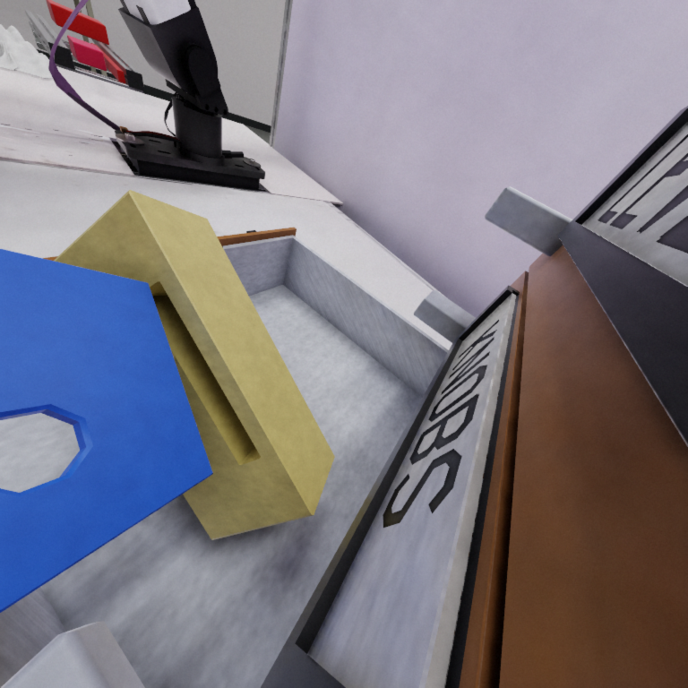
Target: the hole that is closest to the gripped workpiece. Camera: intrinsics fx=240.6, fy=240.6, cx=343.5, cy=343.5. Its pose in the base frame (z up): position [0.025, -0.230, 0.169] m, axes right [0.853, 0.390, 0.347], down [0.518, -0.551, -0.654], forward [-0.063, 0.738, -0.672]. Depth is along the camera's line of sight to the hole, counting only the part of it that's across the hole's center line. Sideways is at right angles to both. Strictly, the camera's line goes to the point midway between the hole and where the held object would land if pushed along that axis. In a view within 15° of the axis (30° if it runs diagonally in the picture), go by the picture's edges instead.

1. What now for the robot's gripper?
Swing the gripped workpiece's rear end 13° toward the bottom of the picture, pivoting on its leading end. Shift the gripped workpiece 4 mm toward the bottom of the picture. Then slide it straight in.
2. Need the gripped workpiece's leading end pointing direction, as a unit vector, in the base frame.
[0.17, 0.82, -0.55]
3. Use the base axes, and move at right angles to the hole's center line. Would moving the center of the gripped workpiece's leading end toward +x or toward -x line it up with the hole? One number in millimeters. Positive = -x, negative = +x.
-2
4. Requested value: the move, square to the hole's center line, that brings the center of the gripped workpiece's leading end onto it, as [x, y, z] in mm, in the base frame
[1.8, -1.6, -3.3]
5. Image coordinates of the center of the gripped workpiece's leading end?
[175, 375]
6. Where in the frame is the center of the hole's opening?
[201, 378]
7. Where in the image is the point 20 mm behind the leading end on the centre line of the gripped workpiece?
[70, 389]
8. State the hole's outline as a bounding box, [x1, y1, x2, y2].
[138, 280, 261, 465]
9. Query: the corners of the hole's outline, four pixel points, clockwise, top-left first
[138, 295], [159, 280], [261, 457], [239, 465]
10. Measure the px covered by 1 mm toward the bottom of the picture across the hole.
3.4
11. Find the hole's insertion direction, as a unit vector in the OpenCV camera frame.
[0.20, -0.22, 0.95]
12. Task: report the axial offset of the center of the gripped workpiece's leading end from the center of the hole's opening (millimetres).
8 mm
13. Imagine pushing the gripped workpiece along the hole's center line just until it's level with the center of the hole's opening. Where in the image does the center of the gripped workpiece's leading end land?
[200, 365]
